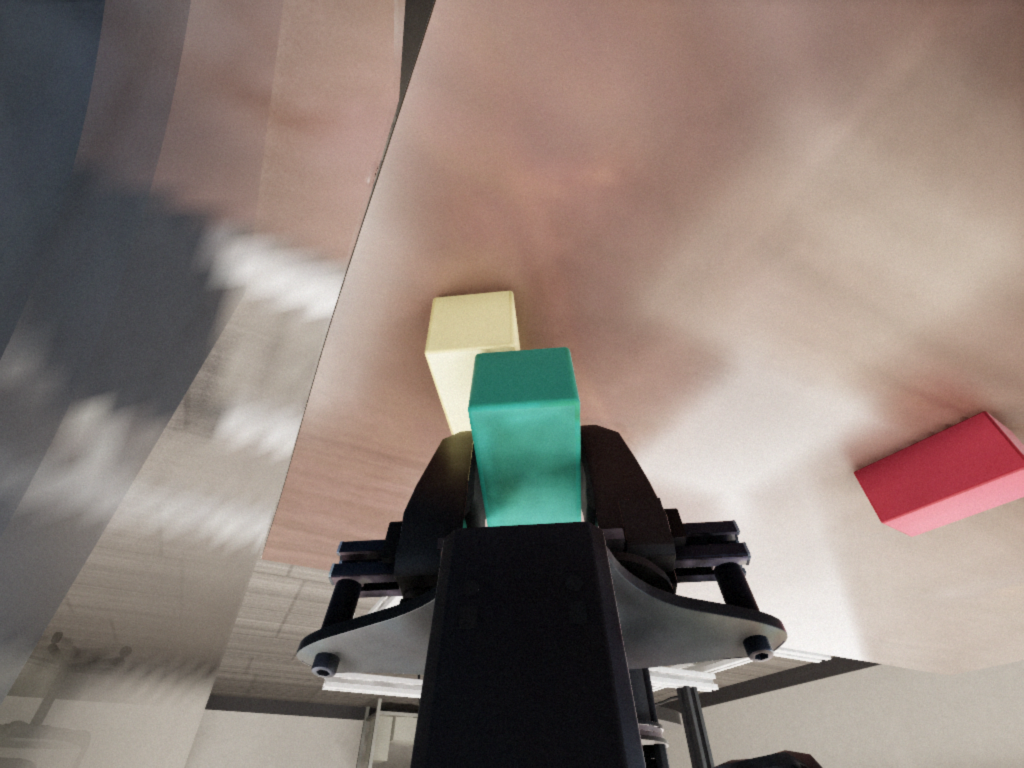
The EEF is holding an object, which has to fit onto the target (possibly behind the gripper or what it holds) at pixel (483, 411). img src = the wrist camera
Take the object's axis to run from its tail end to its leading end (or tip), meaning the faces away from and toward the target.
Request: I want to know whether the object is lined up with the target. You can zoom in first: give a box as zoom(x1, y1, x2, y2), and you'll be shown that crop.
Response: zoom(360, 250, 680, 570)
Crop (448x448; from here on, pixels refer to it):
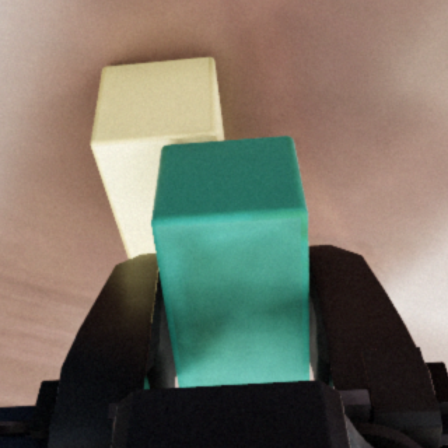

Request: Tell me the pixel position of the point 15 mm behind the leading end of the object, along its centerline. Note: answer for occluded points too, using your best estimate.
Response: (237, 289)

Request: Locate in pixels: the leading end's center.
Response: (235, 247)

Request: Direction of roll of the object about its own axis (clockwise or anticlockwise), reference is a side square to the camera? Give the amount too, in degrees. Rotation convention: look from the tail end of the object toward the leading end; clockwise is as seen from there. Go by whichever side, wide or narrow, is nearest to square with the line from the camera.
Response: anticlockwise, 2°

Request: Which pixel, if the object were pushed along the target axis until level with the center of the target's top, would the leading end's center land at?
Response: (234, 218)

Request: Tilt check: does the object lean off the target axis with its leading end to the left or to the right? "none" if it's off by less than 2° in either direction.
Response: none

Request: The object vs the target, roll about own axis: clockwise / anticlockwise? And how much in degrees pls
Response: clockwise, 1°

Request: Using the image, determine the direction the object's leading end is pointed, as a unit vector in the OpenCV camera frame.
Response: [0.00, -0.55, 0.83]

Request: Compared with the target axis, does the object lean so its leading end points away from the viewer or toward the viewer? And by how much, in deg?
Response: away, 14°

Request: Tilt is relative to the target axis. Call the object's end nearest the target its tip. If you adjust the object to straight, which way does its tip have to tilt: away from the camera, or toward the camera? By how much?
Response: Toward the camera, 14 degrees

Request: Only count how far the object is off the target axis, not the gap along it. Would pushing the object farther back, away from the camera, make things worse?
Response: No

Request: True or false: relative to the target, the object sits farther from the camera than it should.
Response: False

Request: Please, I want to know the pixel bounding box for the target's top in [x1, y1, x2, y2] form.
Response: [87, 132, 239, 296]

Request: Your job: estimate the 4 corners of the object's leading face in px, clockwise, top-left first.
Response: (160, 142), (293, 132), (298, 333), (189, 339)

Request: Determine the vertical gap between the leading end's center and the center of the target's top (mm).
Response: 9.0 mm
